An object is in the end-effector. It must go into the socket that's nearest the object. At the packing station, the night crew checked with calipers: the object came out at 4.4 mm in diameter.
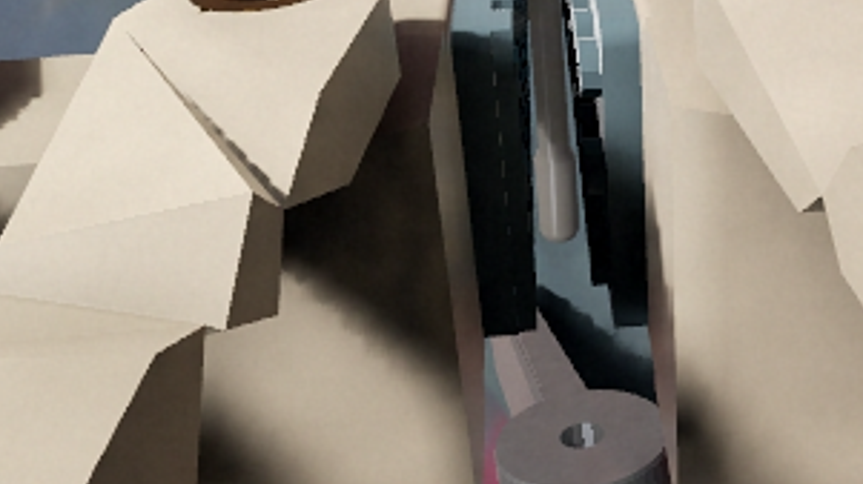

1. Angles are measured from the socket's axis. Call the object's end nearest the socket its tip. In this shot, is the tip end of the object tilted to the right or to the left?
It's tilted to the left.
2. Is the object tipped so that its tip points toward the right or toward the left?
Its tip points toward the left.
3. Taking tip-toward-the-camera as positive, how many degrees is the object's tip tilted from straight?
-5 degrees
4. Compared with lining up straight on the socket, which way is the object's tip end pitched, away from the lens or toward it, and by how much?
Away from the lens, 5°
